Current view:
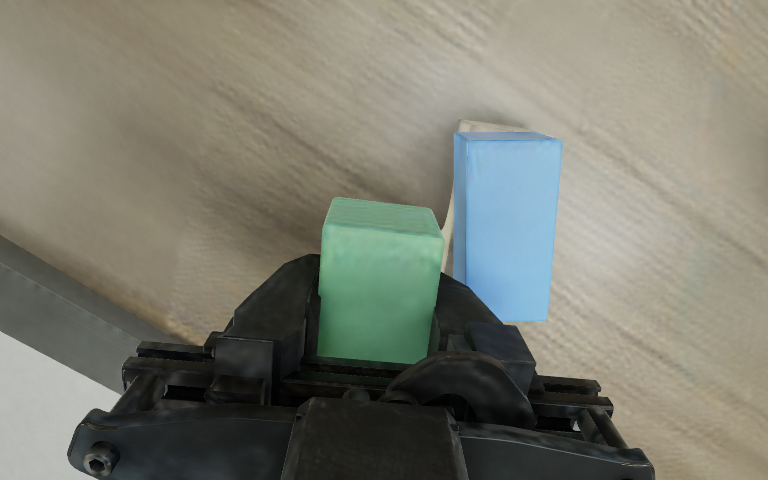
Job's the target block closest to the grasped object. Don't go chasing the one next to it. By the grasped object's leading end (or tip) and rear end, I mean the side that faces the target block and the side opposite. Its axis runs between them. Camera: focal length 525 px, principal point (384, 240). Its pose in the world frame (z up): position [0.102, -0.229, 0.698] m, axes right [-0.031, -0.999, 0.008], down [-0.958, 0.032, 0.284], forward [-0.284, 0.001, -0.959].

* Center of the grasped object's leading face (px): (373, 293)
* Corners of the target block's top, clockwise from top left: (466, 140), (564, 137), (552, 321), (463, 324)
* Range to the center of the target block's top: 16.5 cm
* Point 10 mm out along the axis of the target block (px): (519, 245)
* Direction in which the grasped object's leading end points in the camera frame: [-0.02, -0.30, 0.95]
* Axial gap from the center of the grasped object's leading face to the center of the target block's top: 5.6 mm
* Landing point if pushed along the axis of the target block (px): (373, 286)

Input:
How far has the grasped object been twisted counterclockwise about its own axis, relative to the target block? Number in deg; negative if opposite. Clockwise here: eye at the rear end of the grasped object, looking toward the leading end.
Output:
-7.8

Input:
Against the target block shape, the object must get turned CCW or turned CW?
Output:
CCW

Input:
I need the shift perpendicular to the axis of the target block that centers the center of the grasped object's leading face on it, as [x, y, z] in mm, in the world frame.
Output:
[15.1, -42.8, 0.0]

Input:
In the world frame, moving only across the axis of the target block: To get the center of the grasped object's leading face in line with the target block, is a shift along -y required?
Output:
Yes

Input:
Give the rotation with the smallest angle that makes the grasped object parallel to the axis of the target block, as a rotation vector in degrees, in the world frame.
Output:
[0, 1, 0]

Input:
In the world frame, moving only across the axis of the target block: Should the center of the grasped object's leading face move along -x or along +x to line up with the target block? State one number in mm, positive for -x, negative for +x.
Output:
-15.1

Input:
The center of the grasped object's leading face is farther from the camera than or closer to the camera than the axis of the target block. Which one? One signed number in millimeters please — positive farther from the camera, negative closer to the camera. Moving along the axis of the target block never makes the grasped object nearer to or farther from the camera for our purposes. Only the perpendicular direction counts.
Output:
+1.0

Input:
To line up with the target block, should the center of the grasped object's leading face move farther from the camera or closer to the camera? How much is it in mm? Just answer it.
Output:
Closer, 1.0 mm

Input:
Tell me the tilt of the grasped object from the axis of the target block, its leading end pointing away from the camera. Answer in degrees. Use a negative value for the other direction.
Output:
-1.1

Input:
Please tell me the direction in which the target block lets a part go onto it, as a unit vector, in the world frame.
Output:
[0.00, 0.00, -1.00]
